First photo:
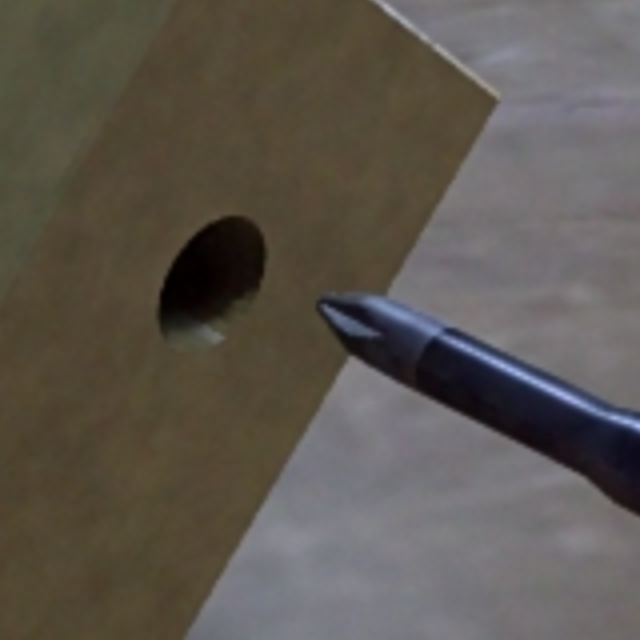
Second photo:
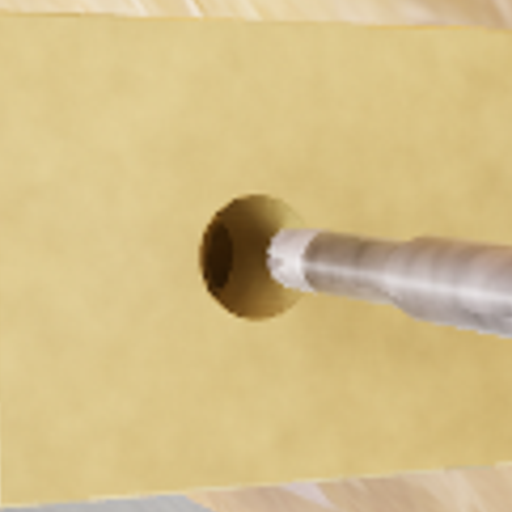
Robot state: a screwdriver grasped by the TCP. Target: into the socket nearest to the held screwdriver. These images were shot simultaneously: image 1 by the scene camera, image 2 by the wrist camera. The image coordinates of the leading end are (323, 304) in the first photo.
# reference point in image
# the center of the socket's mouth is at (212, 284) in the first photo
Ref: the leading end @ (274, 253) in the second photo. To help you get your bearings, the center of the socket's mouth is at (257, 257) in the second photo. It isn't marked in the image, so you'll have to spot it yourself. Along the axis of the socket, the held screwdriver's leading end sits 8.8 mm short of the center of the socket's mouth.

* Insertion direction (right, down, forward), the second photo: [-0.57, -0.03, 0.82]
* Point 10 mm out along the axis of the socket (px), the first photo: (313, 343)
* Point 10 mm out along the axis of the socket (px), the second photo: (311, 259)
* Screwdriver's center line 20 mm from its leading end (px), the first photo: (543, 413)
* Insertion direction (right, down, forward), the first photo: [-0.66, -0.41, 0.62]
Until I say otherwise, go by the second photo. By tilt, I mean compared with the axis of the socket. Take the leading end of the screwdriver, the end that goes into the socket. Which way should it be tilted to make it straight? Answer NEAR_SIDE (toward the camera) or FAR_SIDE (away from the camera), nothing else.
NEAR_SIDE
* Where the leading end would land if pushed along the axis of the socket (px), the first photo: (235, 253)
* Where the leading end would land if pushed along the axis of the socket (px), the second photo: (228, 252)
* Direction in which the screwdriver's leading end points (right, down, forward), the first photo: [-0.66, -0.36, 0.66]
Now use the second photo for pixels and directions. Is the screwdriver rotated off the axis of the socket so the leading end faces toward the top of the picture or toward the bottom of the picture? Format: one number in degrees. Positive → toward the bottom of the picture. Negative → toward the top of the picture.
-3
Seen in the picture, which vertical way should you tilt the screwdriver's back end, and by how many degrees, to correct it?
Up, 3°
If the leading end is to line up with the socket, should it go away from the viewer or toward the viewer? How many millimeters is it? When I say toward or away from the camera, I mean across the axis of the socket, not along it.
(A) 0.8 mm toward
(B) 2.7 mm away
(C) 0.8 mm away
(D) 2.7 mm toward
B
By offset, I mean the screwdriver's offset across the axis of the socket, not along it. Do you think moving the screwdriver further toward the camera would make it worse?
Yes
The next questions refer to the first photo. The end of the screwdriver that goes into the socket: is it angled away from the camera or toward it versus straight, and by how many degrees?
Away from the camera, 3°
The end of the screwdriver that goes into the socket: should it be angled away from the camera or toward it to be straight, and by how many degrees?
Toward the camera, 3°
